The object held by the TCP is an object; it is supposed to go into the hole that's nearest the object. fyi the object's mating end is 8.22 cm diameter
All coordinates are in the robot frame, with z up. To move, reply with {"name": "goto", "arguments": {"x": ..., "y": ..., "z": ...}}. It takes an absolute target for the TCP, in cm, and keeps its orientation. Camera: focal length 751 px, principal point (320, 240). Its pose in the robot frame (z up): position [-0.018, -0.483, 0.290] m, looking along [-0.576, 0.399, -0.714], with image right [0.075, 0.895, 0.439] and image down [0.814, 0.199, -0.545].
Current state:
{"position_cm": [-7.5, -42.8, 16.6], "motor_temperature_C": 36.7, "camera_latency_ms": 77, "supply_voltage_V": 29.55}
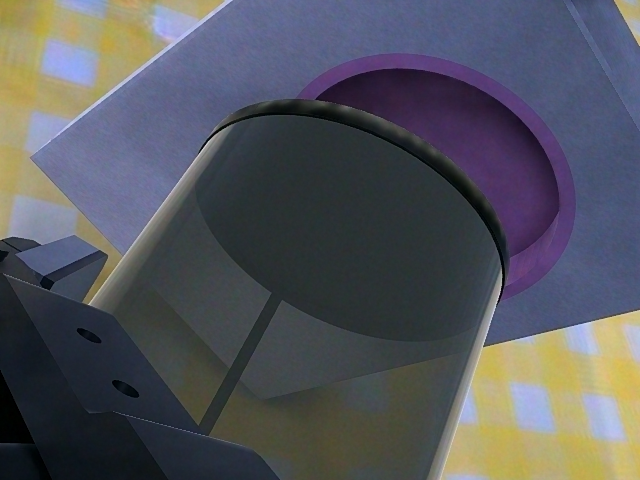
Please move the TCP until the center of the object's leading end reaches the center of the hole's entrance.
{"name": "goto", "arguments": {"x": -10.5, "y": -39.5, "z": 15.4}}
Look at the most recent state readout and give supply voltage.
29.55 V
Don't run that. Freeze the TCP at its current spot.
{"name": "goto", "arguments": {"x": -7.5, "y": -42.8, "z": 16.6}}
